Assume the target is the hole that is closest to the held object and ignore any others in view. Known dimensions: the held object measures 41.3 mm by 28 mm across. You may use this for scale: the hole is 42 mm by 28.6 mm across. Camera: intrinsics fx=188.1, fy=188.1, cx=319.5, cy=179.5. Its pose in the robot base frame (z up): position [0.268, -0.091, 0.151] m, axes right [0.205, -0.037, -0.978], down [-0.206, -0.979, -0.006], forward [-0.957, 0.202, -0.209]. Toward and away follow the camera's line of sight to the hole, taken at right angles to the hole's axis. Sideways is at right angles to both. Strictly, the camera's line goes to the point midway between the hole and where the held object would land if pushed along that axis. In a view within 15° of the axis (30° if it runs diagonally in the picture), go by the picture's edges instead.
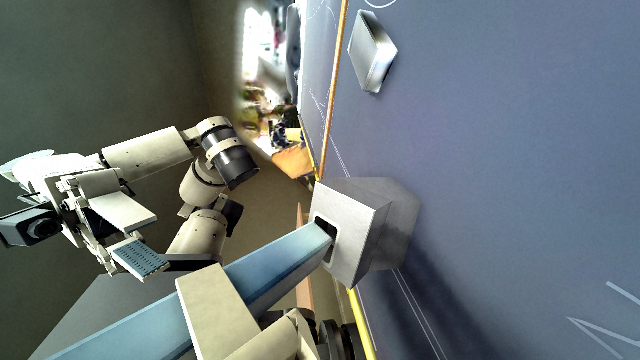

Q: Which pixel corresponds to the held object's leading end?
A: (316, 243)
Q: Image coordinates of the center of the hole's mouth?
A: (322, 239)
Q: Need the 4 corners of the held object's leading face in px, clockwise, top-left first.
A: (313, 220), (334, 238), (318, 266), (300, 247)
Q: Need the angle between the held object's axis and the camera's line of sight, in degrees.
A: 46.0°
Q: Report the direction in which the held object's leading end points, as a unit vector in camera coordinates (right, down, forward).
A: [0.59, -0.15, 0.79]
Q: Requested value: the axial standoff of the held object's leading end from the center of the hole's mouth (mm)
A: 4.2 mm
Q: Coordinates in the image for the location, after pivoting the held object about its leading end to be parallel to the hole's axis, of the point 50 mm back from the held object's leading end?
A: (273, 267)
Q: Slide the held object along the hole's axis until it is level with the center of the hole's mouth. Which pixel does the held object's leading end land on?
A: (318, 241)
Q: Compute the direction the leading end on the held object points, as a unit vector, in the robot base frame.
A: [-0.61, 0.28, -0.74]
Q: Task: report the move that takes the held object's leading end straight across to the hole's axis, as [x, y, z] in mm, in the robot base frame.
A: [4.9, 2.6, -2.5]
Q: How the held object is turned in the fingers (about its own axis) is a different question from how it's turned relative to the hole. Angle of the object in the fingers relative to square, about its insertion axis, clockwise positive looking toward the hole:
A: +12.4°
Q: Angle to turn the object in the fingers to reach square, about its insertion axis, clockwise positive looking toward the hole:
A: -12.4°
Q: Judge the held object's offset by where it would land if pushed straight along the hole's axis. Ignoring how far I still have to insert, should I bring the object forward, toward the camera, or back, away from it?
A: I should bring it forward.
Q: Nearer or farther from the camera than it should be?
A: farther
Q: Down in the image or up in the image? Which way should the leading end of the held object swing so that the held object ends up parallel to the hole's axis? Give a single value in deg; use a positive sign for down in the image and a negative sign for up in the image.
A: 3.4
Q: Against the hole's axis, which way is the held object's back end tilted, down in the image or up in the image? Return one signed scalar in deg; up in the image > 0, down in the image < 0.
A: -3.4
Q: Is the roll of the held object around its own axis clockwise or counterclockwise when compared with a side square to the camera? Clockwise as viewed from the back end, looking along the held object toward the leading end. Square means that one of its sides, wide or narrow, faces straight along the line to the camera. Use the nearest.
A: counterclockwise
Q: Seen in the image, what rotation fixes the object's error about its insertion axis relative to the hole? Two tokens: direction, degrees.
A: anticlockwise 13.0
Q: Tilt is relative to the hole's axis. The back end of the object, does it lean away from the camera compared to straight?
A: No
